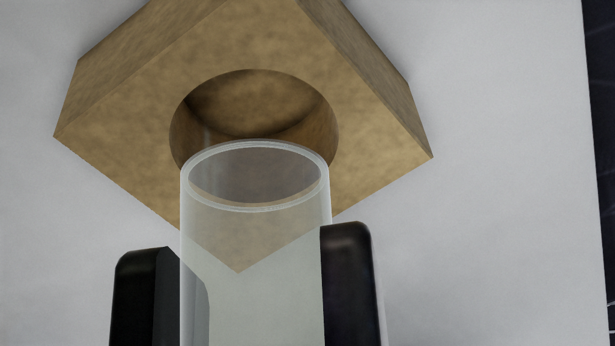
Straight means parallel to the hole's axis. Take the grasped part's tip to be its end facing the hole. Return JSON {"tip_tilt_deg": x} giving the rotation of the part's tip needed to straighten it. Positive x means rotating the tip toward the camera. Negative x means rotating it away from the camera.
{"tip_tilt_deg": -20.7}

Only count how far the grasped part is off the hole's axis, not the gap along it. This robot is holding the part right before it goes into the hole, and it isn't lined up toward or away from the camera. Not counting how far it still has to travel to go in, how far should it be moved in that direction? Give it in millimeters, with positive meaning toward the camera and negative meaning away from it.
+3.2 mm

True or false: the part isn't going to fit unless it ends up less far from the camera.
True

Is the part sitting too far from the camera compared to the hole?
Yes
